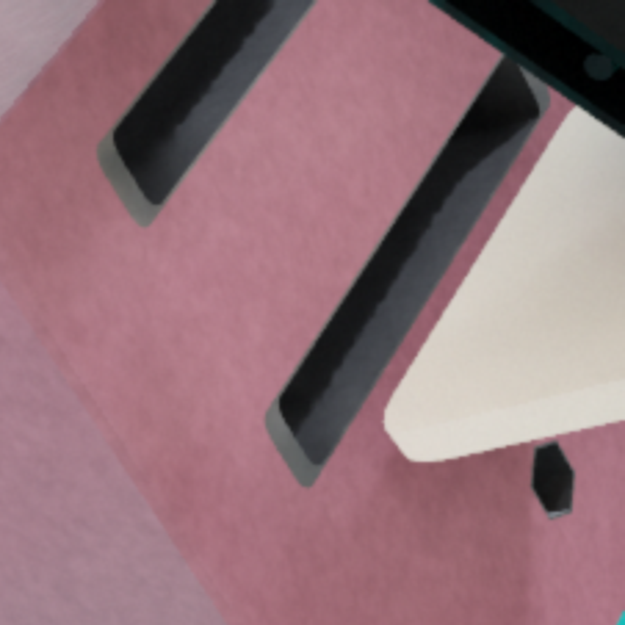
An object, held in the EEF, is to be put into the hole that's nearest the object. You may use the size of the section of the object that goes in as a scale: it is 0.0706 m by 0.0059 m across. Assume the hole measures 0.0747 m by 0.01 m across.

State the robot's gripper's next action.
Swing the object's tail end 3° toward the bottom of the picture and 3° further from the camera, pivoting on its leading end. Shift the object 5 mm toward the top of the picture. Then push it straight in.
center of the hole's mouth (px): (418, 247)
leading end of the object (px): (488, 271)
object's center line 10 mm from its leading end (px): (557, 251)
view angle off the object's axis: 55°
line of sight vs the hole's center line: 57°
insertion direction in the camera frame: [-0.69, 0.13, 0.71]
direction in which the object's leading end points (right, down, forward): [-0.64, 0.16, 0.75]
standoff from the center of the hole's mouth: 9 mm
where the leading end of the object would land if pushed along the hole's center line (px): (429, 285)
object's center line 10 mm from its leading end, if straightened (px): (560, 254)
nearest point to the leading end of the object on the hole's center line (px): (477, 233)
